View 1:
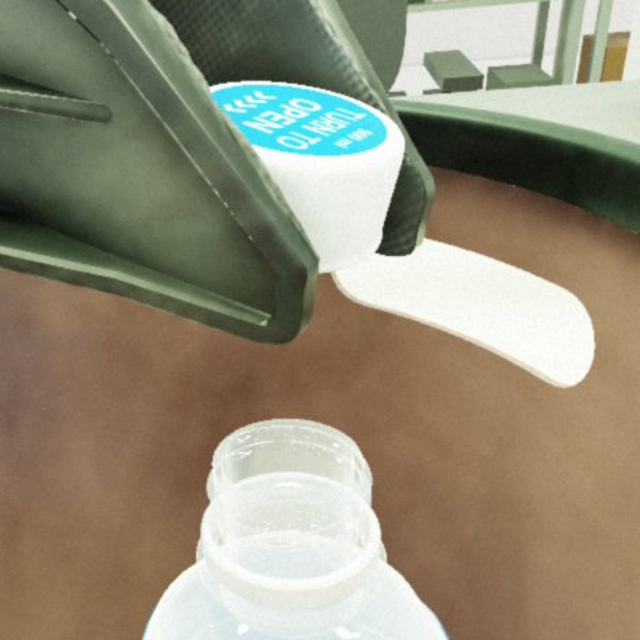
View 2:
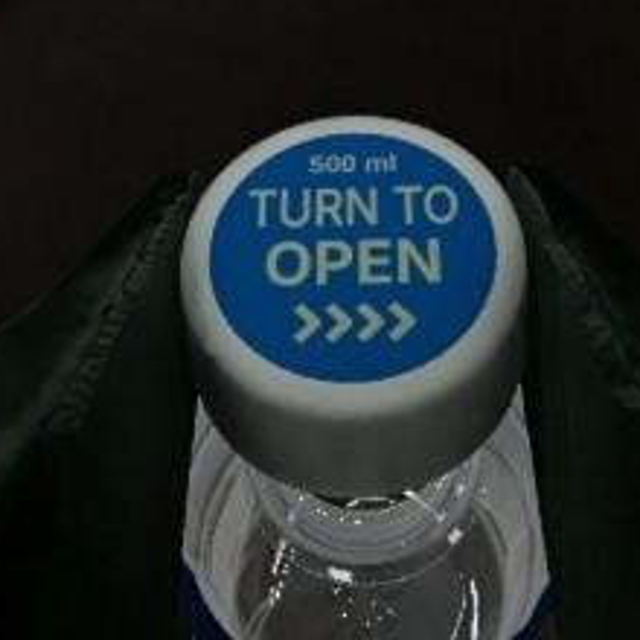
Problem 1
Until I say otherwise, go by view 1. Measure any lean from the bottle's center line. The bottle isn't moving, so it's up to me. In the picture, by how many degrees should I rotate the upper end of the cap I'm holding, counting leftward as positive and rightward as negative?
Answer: 12°

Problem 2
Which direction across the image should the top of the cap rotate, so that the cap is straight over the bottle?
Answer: Left

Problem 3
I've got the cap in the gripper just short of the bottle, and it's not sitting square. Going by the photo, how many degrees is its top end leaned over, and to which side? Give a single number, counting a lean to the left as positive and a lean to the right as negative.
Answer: -12°

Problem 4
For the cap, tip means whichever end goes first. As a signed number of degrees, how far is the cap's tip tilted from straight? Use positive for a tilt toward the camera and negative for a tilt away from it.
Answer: -6°

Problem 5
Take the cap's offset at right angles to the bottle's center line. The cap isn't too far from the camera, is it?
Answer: Yes, it is.

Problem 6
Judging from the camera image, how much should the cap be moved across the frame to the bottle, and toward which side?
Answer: 2.0 mm toward the right

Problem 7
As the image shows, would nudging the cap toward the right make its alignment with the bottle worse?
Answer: No
